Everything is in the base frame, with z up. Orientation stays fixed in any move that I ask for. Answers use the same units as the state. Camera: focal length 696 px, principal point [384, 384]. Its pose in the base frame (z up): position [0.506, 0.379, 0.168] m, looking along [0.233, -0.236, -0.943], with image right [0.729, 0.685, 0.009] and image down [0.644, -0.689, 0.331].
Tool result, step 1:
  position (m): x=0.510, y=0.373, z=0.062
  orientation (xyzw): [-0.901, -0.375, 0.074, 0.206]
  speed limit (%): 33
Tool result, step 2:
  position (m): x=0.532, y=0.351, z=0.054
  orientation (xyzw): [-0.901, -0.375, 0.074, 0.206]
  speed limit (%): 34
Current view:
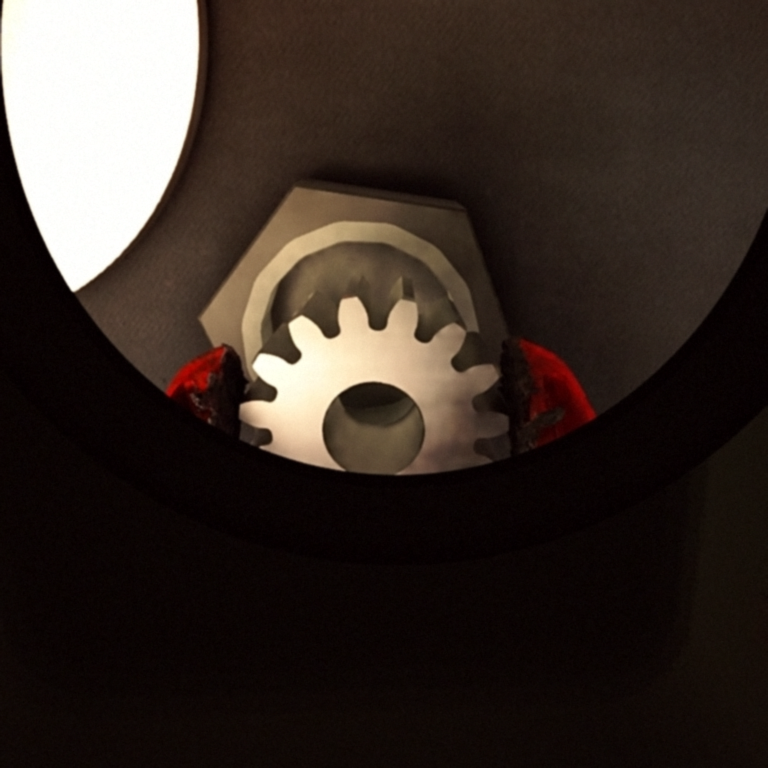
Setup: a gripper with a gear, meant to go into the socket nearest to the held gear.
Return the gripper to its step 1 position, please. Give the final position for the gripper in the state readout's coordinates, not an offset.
x=0.510, y=0.373, z=0.062

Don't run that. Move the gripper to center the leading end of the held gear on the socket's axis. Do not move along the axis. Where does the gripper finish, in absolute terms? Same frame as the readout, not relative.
x=0.528, y=0.350, z=0.054
